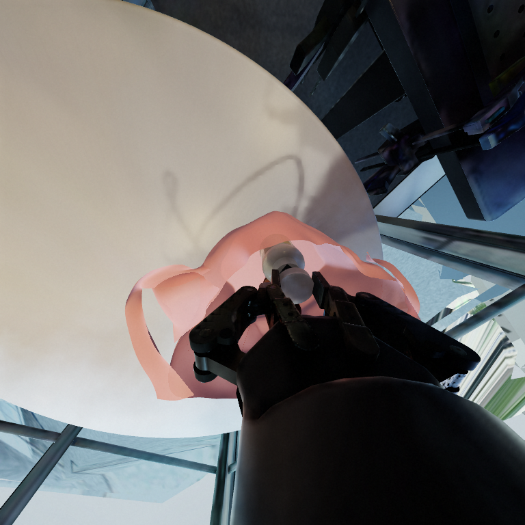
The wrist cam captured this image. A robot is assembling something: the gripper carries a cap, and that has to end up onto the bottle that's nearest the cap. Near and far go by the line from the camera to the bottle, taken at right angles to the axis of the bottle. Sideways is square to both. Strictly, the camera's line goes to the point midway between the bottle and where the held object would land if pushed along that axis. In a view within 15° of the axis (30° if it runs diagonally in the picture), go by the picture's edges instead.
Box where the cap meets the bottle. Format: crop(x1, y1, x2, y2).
crop(240, 220, 340, 320)
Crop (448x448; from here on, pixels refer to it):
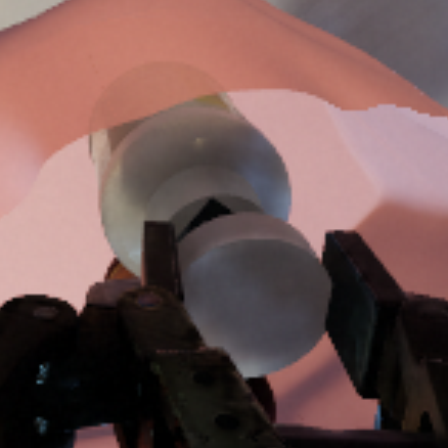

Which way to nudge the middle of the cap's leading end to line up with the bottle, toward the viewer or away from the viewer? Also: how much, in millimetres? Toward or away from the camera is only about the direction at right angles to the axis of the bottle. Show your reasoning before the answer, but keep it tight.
Leading end at (239, 283), bottle at (216, 249)
Gap along the axis ≈ 8.3 mm
Pushed straight on, it lands at (231, 266)
Its miss has a component of 21.3 px away from the viewer
Scale that way ≈ 3.35 px/mm
Offset = 21.3 / 3.35 = 6.4 mm
So: 6.4 mm toward
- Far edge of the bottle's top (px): (238, 295)
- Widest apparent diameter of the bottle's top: 122 px
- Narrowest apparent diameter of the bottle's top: 103 px
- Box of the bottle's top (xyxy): [157, 195, 276, 300]
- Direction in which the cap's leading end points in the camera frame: [-0.03, -0.42, 0.91]
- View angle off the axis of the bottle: 32°
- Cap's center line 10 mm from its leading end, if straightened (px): (250, 305)
